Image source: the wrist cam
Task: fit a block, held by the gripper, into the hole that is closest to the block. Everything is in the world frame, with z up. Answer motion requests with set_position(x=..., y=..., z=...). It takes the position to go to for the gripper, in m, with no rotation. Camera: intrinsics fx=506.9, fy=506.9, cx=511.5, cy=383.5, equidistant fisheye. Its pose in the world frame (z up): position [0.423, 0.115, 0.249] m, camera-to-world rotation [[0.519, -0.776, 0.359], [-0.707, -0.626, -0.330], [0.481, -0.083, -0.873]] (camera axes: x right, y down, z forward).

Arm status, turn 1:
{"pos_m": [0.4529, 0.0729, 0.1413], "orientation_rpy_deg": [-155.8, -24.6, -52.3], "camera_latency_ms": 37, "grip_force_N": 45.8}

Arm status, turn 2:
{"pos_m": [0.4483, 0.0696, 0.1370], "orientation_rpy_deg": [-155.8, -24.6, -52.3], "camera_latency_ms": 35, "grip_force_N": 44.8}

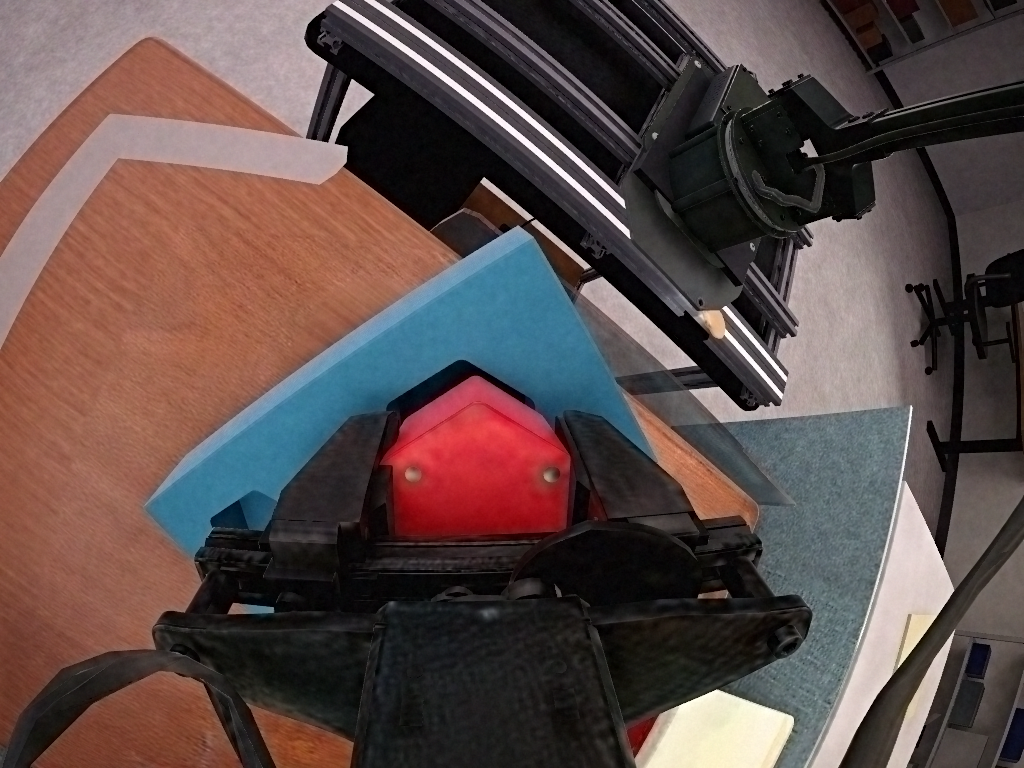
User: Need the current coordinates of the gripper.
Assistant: [0.4483, 0.0696, 0.1370]

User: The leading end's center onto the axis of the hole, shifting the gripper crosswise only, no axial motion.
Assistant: set_position(x=0.4476, y=0.0735, z=0.1365)
